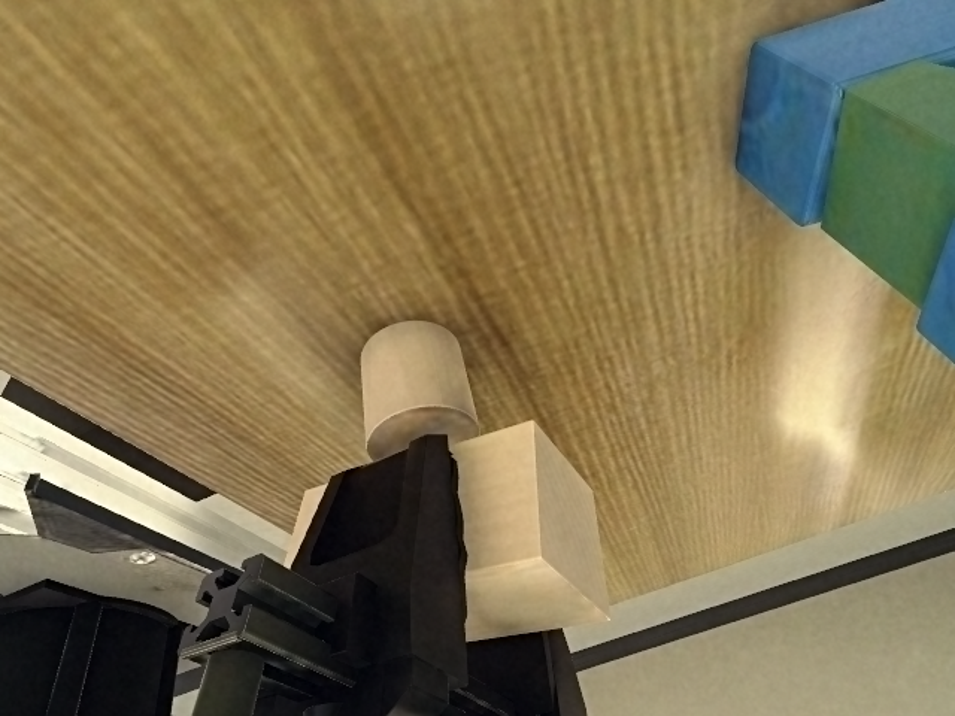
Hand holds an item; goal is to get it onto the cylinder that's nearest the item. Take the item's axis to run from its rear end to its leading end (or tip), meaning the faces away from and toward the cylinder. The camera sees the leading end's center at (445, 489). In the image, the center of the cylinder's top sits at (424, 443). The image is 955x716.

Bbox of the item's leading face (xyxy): [304, 416, 593, 542]
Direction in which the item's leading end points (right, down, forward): [0.05, -0.71, 0.71]
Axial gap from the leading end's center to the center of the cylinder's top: 14.0 mm
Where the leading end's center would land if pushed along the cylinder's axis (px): (437, 441)

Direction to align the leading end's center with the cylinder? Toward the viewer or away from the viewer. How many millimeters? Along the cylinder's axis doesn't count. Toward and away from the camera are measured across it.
0.1 mm toward

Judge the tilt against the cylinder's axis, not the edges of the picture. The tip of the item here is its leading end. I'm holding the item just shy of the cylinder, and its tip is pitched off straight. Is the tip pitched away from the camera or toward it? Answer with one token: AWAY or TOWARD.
AWAY

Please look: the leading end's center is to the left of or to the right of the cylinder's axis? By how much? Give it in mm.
3.3 mm right

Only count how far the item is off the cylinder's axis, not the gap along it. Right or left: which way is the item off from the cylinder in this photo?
It's off to the right.
